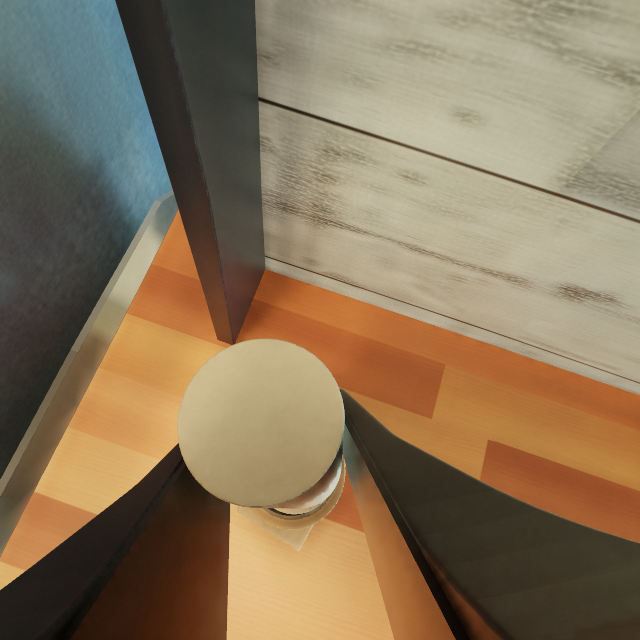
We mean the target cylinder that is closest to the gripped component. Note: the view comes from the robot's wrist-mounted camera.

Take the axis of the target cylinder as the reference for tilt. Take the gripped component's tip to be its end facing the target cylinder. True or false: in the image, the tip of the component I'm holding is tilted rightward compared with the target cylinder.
True

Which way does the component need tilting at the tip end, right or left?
Left

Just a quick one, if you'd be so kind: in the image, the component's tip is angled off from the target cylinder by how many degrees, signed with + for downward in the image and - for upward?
+3°

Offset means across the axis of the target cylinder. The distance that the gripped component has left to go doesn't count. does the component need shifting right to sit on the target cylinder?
no

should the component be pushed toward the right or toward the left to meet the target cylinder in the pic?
toward the left

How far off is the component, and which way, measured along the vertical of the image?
2.0 mm toward the top
